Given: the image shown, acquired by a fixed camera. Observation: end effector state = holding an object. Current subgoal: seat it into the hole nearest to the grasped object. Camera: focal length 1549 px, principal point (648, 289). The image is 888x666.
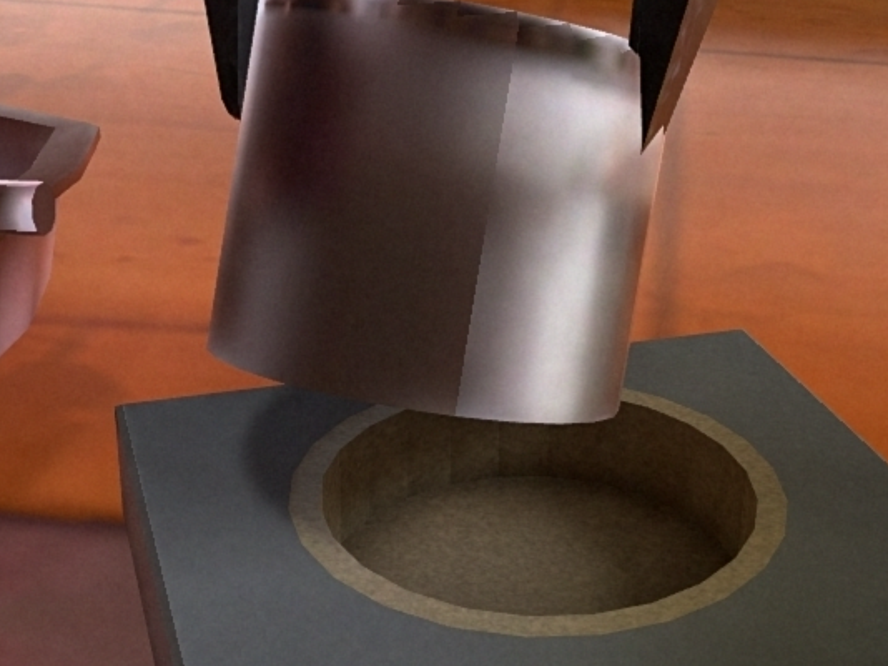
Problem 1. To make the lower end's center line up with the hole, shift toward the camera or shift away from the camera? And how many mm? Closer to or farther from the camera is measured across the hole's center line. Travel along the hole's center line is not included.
Toward, 12.3 mm
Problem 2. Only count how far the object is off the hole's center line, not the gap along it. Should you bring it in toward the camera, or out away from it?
In toward the camera
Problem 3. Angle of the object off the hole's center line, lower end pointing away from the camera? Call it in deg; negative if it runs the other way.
-18.4
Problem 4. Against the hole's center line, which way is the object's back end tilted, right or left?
Right
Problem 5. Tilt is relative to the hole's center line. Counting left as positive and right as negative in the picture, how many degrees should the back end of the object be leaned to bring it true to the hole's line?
8.3°
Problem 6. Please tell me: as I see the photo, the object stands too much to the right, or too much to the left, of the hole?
Too much to the left
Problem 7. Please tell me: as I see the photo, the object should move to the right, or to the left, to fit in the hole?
To the right
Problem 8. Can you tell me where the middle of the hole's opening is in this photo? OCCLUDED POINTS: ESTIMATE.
(540, 488)
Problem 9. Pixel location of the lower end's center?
(416, 375)
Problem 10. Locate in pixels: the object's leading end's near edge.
(417, 411)
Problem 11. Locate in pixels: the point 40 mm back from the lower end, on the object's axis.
(468, 67)
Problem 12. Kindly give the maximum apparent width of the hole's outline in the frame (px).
438 px
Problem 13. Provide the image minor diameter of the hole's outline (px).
227 px
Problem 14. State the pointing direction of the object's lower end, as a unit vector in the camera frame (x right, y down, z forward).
[-0.18, 0.98, 0.07]
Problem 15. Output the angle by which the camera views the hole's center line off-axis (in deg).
59.4 degrees
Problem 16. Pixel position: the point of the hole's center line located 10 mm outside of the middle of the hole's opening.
(544, 417)
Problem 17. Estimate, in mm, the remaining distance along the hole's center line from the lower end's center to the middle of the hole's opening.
9.3 mm
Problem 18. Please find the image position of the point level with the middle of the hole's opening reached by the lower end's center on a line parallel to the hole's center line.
(415, 439)
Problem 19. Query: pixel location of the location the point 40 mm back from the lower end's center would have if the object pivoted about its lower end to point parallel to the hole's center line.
(418, 73)
